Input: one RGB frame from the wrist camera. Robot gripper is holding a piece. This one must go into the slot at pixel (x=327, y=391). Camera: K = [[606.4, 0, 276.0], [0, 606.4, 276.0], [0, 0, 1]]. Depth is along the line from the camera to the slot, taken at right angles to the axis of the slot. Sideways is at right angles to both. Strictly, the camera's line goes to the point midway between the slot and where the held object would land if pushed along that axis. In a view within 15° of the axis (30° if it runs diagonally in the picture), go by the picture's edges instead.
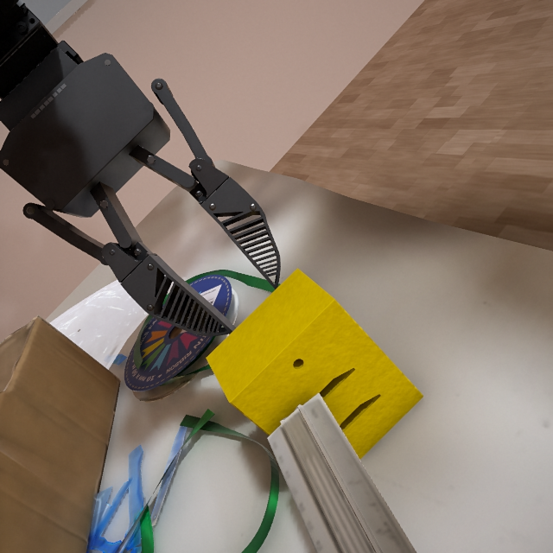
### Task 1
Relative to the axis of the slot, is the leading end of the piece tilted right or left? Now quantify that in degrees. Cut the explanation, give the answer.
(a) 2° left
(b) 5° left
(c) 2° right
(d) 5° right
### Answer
d
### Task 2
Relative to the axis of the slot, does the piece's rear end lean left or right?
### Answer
left
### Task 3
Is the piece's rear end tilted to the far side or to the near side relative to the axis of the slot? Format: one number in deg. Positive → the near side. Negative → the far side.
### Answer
-2
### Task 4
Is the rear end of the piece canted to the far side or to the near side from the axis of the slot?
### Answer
far side
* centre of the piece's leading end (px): [291, 414]
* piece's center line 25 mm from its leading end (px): [309, 449]
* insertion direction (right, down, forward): [-0.33, -0.31, 0.89]
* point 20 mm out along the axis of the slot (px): [345, 413]
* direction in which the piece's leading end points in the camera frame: [-0.28, -0.39, 0.88]
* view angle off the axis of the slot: 38°
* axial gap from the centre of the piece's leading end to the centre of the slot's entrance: 5.5 mm
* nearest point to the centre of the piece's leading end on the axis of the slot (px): [331, 397]
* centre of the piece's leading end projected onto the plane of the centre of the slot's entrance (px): [287, 408]
